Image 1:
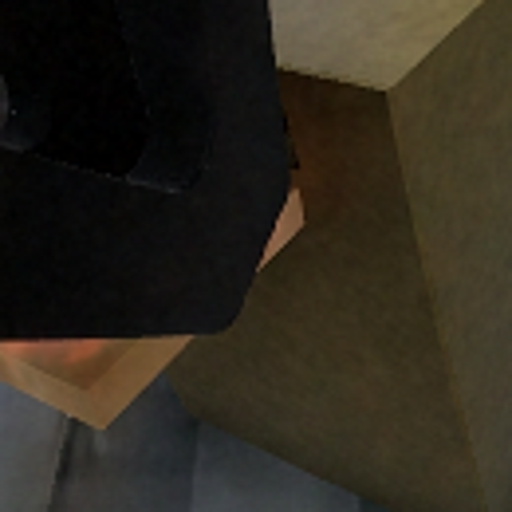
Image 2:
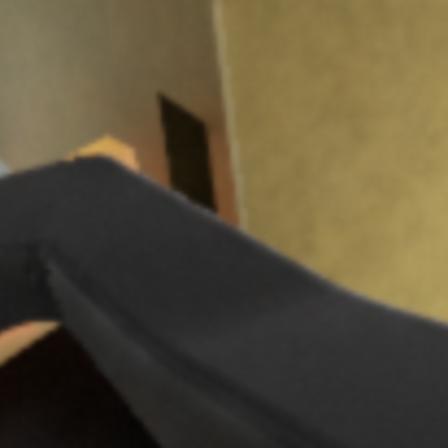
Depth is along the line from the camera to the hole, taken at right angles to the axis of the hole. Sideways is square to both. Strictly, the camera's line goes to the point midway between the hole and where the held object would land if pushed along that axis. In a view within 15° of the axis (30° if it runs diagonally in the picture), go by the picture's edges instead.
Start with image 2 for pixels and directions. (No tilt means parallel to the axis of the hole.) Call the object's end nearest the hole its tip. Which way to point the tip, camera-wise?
Toward the camera.
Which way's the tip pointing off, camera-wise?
Away from the camera.
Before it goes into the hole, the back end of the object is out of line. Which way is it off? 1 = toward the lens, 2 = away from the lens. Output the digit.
1
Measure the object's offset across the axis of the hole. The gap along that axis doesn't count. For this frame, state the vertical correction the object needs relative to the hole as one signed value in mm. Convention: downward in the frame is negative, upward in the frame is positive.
-1.2 mm
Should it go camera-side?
Yes.
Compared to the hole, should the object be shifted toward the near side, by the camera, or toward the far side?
Toward the near side, 6.8 mm.
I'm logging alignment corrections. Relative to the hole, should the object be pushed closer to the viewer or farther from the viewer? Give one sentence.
It should be pushed closer to the viewer.
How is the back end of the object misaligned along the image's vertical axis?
Tilted down
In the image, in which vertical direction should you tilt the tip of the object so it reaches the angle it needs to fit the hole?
Down
